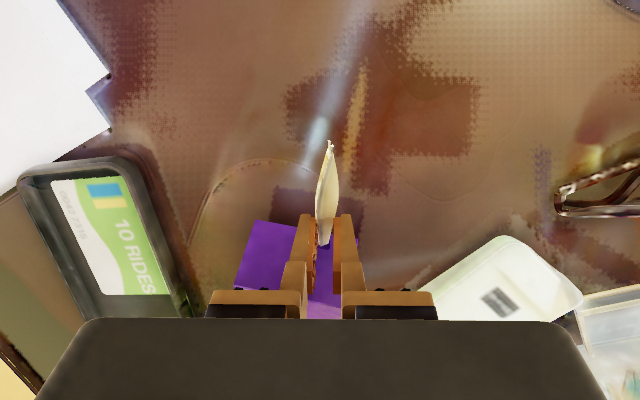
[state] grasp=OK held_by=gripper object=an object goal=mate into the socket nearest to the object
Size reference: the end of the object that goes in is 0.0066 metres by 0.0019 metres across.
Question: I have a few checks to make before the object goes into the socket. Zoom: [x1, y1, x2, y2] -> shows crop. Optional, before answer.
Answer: [270, 190, 370, 290]
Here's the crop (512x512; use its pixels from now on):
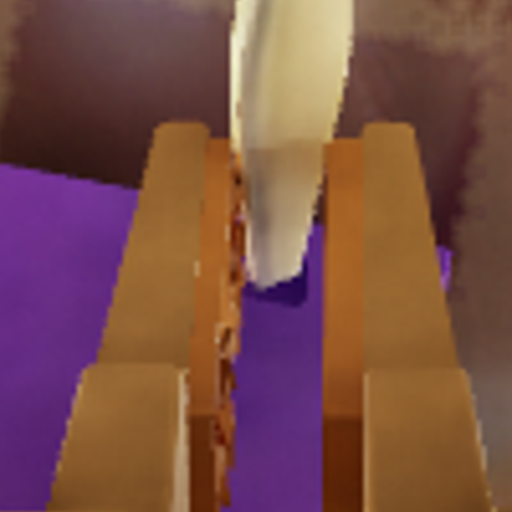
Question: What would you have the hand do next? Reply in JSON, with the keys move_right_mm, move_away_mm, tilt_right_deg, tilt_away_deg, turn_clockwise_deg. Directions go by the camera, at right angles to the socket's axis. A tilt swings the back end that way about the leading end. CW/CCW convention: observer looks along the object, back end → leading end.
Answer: {"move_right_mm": -1.3, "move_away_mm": 8.4, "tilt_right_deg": -2, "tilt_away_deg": -2, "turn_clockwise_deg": 37}
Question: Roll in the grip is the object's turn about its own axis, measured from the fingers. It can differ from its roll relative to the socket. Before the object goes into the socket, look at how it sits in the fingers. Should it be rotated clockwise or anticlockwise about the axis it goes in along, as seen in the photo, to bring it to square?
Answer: It should be rotated clockwise.
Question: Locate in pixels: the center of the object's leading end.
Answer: (274, 275)
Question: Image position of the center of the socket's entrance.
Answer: (261, 277)
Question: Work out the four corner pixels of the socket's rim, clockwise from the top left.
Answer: (218, 246), (314, 264), (304, 308), (207, 289)
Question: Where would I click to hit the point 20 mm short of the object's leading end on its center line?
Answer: (283, 155)
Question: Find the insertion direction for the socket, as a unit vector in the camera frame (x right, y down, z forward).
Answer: [0.00, 0.55, 0.84]
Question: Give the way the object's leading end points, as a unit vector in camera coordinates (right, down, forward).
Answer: [-0.03, 0.57, 0.82]
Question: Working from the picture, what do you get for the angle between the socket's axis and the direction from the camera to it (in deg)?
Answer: 28
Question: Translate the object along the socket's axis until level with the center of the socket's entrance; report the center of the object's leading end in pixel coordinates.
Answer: (273, 355)
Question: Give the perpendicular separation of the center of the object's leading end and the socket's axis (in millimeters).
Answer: 9
